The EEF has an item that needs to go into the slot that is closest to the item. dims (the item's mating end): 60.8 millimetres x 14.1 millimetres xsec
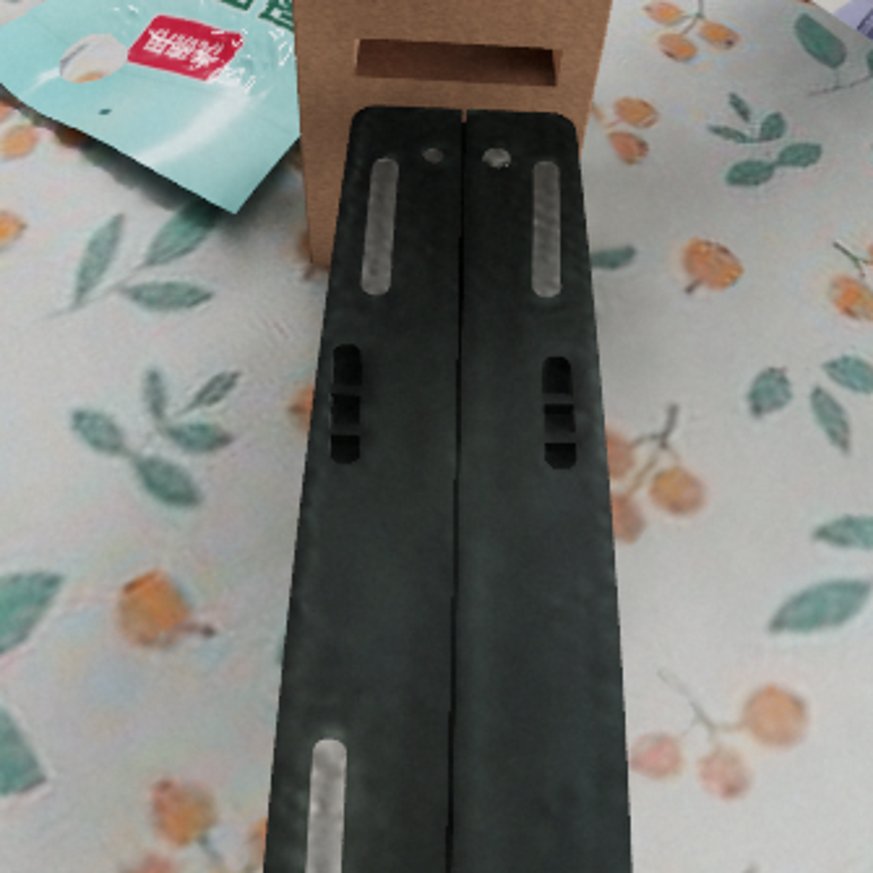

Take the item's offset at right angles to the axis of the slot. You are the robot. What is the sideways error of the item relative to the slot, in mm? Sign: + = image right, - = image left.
+1.9 mm

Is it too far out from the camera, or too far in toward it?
Too far out from the camera, 2.0 mm.
